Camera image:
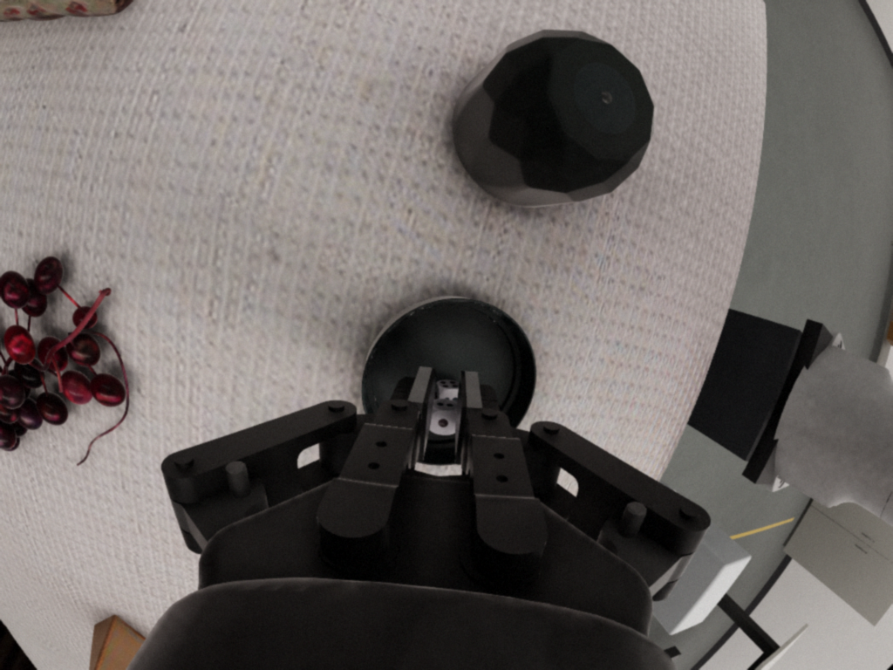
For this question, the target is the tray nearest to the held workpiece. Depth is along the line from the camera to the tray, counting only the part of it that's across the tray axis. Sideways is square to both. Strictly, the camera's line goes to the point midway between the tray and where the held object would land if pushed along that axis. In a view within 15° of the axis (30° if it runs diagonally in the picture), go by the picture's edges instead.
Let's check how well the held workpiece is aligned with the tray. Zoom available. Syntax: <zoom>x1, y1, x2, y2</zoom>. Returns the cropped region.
<zoom>250, 210, 640, 600</zoom>
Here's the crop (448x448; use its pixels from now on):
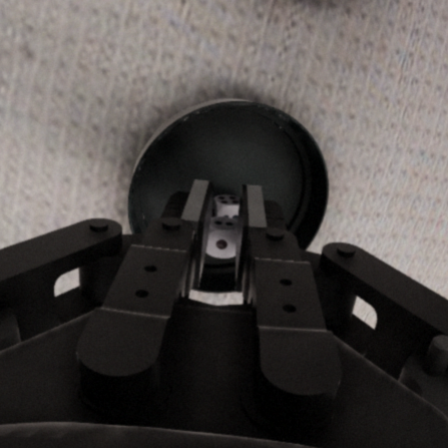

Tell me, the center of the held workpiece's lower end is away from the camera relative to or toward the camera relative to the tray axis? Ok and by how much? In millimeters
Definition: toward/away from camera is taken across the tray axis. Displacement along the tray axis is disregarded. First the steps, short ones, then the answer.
Leading end at (223, 230), tray at (234, 205)
Gap along the axis ≈ 5.7 mm
Pushed straight in, it lands at (219, 223)
Its miss has a component of 8.3 px away from the camera
Scale that way ≈ 2.28 px/mm
Offset = 8.3 / 2.28 = 3.6 mm
Answer: Away, 3.6 mm

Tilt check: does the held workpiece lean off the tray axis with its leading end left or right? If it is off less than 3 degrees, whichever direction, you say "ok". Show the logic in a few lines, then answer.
Leading end at (223, 230)
10 mm back along its center line: (221, 242)
If it were straight, that would be at (229, 242)
The difference has a component of 7.1 px left
At about 2.79 px/mm, that's 7.1 / 2.79 = 2.5 mm
Its rear end leans asin(2.5 / 10) = 14° that way, so its leading end points right
Answer: Right

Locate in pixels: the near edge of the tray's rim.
(184, 119)

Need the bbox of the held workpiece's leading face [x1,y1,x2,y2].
[206, 214, 239, 244]

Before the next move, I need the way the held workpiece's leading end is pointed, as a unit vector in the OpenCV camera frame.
[0.04, -0.28, 0.96]

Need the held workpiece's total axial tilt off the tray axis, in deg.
16 degrees
